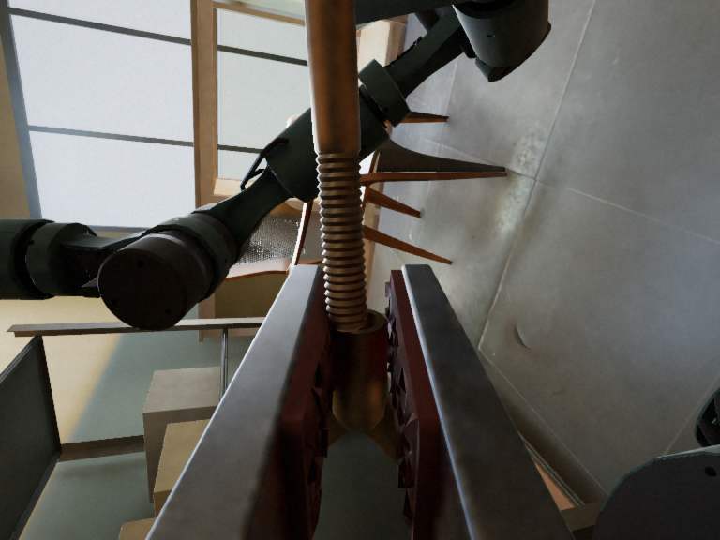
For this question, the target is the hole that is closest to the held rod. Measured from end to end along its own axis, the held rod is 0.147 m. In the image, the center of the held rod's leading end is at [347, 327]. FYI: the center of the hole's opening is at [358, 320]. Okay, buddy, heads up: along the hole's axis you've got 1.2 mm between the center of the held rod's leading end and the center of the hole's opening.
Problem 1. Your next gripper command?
Tilt the held rod's rear end 2 deg right and 8 deg toward the camera, pivoting on its leading end. Move the held rod 2 mm right and 4 mm away from the camera. Then push it straight in.
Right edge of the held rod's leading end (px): [368, 325]
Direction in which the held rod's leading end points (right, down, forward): [0.05, 0.97, 0.22]
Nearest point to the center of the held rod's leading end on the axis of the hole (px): [358, 313]
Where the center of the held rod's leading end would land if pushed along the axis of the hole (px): [348, 333]
